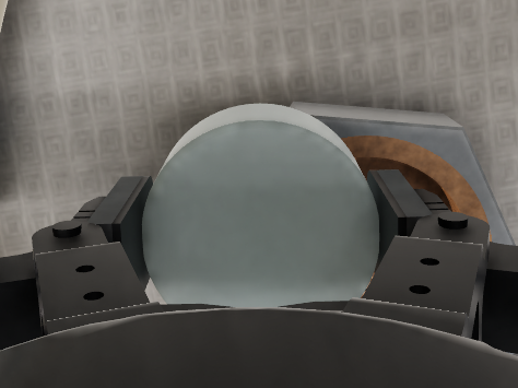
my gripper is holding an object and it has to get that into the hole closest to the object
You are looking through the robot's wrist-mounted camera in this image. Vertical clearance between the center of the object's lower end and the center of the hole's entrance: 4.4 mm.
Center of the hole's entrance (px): (365, 258)
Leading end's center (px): (260, 206)
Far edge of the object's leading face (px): (282, 303)
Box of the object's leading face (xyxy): [156, 103, 365, 304]
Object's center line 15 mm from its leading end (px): (260, 227)
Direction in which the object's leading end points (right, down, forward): [0.03, -0.17, 0.99]
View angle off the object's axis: 18°
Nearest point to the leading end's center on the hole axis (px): (367, 265)
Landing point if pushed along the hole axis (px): (260, 201)
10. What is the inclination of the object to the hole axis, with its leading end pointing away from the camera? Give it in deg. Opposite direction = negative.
-1
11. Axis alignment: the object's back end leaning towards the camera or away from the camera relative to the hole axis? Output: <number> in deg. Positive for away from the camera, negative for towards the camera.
1
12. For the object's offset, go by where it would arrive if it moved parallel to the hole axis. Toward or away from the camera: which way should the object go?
Away from the camera
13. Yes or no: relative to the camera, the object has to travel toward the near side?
No
